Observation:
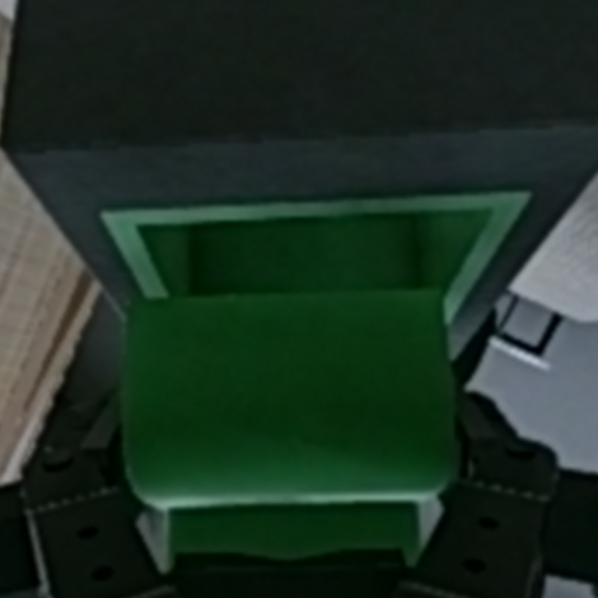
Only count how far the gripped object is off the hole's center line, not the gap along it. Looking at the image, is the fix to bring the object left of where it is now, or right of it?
The fix is to bring it right.
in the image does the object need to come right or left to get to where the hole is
right
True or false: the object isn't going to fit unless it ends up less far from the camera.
True
